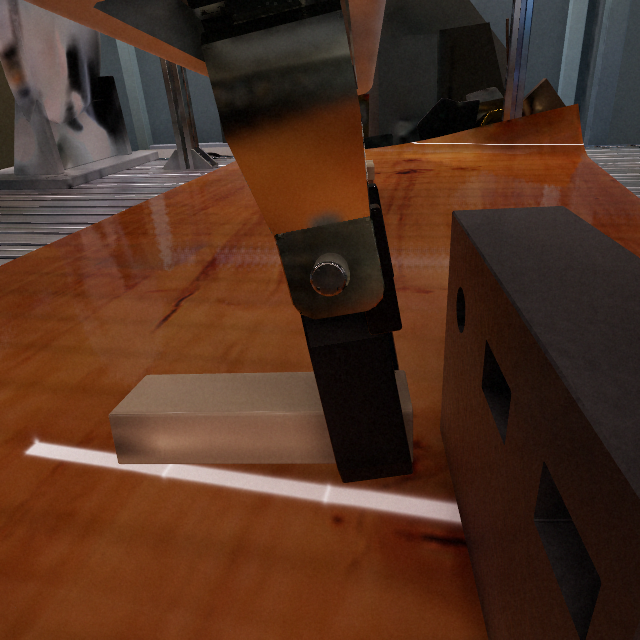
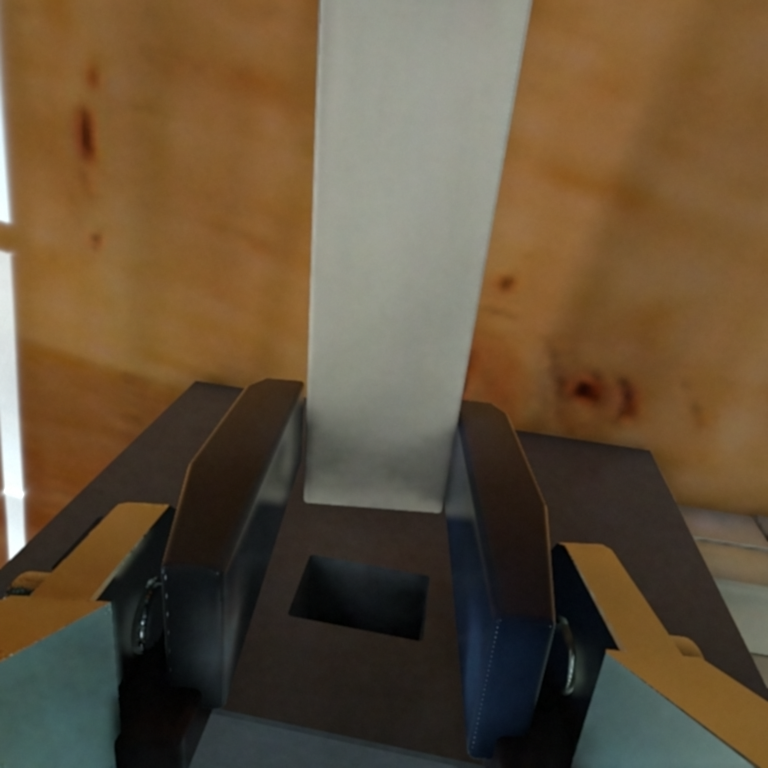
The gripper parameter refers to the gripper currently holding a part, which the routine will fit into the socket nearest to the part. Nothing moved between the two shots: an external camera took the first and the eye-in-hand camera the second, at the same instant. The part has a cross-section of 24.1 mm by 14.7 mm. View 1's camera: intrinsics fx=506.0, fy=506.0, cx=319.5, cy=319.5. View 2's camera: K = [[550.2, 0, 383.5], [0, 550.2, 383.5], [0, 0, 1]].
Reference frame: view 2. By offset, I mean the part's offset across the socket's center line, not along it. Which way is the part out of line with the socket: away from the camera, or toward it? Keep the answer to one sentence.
It is out of line away from the camera.

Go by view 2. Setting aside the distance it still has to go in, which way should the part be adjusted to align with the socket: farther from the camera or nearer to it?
Nearer

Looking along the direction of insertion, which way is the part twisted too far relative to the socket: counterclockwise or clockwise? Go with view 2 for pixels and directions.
counterclockwise

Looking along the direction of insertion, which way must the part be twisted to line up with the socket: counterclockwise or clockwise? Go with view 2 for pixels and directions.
clockwise
